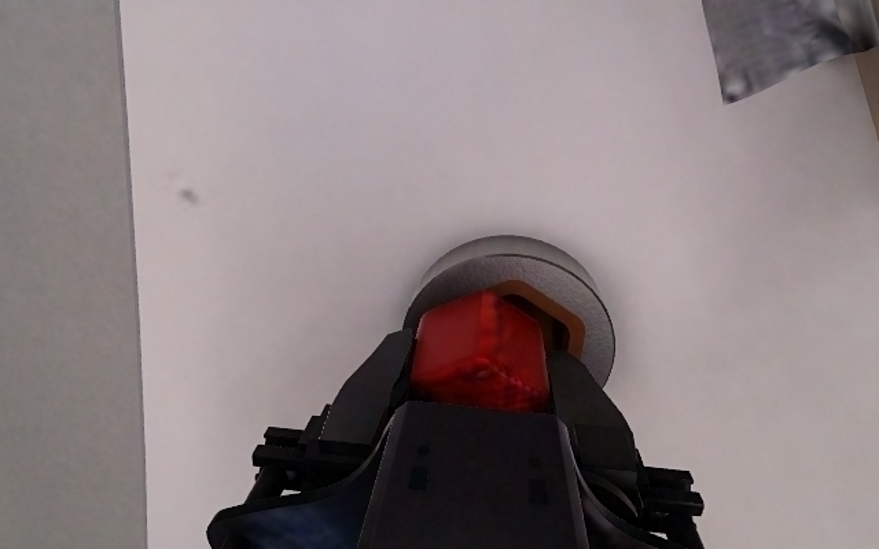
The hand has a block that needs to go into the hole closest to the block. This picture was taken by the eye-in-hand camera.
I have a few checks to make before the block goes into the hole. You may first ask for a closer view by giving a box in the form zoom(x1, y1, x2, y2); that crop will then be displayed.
zoom(380, 190, 650, 460)
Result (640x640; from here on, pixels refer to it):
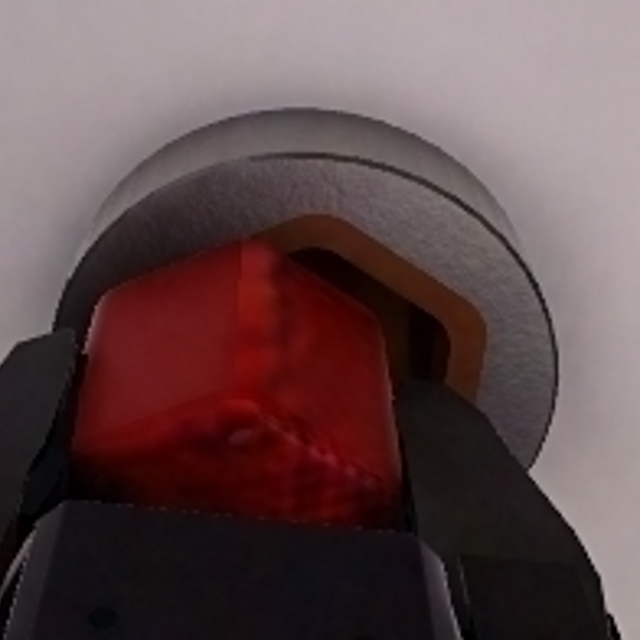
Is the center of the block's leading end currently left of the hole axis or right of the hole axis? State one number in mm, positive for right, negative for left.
-9.2
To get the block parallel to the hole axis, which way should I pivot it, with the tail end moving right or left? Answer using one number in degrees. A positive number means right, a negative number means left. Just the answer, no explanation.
0
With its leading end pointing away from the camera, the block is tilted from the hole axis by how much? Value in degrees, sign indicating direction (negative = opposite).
0
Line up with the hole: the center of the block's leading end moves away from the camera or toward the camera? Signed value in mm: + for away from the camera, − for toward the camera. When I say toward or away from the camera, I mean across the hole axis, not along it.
3.1
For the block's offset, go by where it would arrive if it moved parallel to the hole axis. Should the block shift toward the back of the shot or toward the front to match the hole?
Toward the back
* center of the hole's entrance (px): [297, 387]
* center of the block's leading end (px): [233, 370]
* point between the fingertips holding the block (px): [227, 448]
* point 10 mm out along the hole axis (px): [297, 427]
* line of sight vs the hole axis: 33°
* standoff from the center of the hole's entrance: 1.2 mm
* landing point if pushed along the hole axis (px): [233, 365]
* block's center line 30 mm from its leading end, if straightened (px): [223, 502]
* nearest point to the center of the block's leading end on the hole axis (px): [297, 392]
